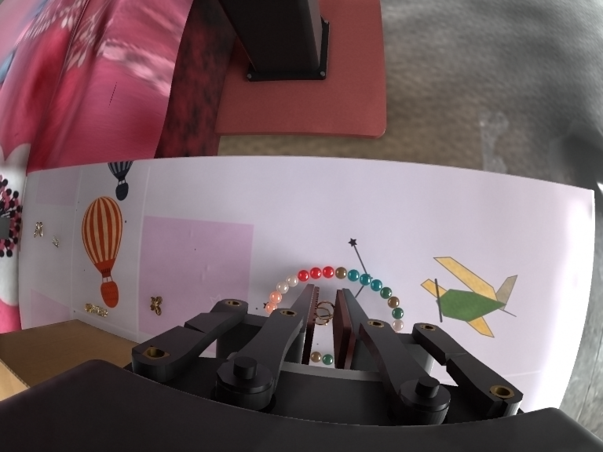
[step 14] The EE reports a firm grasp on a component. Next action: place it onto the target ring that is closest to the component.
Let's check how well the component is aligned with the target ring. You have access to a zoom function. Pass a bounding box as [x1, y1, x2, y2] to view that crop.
[300, 250, 400, 350]
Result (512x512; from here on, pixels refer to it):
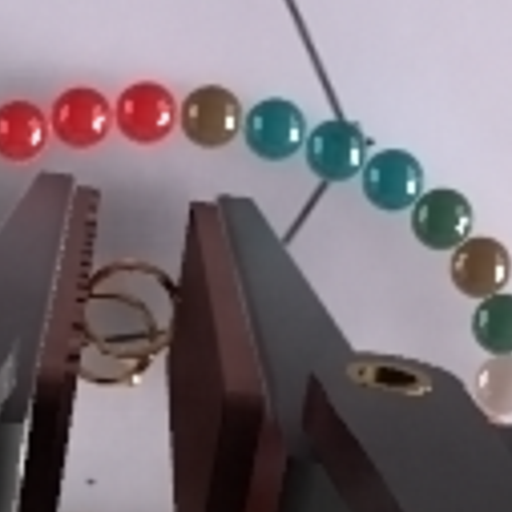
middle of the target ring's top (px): (108, 342)
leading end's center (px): (126, 308)
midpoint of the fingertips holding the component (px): (133, 283)
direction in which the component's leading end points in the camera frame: [0.09, -0.03, 1.00]

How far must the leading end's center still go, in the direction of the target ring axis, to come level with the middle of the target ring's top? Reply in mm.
Unclear from nearly end-on: roughly 0 to 19 mm. A look from the side would settle it.
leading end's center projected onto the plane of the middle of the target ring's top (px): (129, 299)
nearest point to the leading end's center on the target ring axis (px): (105, 352)

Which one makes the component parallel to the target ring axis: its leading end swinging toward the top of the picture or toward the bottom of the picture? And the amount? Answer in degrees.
Can't tell exactly from this view: somewhere between 11 degrees up and 26 degrees down. I'd look again from closer, or from another side.

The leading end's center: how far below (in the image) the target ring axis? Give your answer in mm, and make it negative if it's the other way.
-5.6

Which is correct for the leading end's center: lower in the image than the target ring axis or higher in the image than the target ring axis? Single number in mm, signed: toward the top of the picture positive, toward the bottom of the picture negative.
5.6

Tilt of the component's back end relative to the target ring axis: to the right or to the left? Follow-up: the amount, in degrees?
Unclear from this view: somewhere between 25 degrees left and 12 degrees right. I'd look again from closer, or from another side.
